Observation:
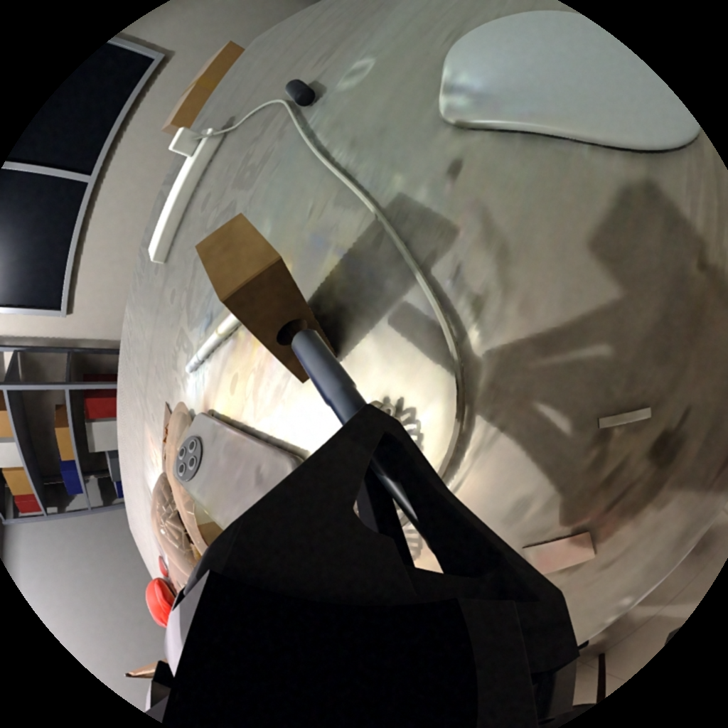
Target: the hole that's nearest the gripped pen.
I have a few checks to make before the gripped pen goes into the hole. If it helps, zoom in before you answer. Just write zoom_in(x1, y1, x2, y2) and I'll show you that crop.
zoom_in(240, 310, 370, 440)
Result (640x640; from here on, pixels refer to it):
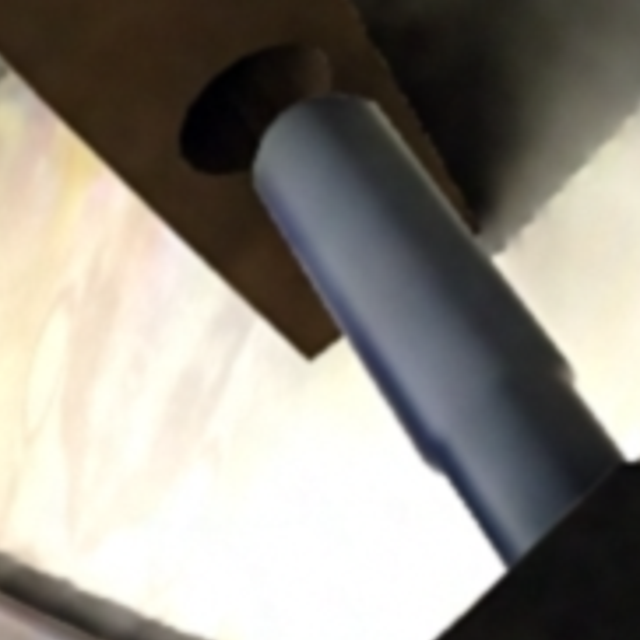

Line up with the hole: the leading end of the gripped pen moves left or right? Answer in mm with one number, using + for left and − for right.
2

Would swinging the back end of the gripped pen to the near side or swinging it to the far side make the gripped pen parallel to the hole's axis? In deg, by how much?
far side, 6°

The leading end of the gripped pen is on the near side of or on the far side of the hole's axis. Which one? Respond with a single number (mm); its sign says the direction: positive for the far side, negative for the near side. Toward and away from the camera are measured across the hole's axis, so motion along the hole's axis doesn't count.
3

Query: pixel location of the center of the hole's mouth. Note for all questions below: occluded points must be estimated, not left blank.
(256, 111)

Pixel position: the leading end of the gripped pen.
(309, 136)

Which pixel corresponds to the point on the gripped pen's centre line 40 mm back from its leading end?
(538, 472)

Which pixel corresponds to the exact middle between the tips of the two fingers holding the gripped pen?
(633, 581)

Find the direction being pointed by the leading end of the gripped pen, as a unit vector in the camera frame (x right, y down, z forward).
[-0.54, -0.67, 0.50]

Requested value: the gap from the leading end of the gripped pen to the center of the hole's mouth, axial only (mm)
3 mm

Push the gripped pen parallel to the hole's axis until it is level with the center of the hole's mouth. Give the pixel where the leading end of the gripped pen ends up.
(292, 113)

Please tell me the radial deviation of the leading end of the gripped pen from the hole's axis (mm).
4 mm
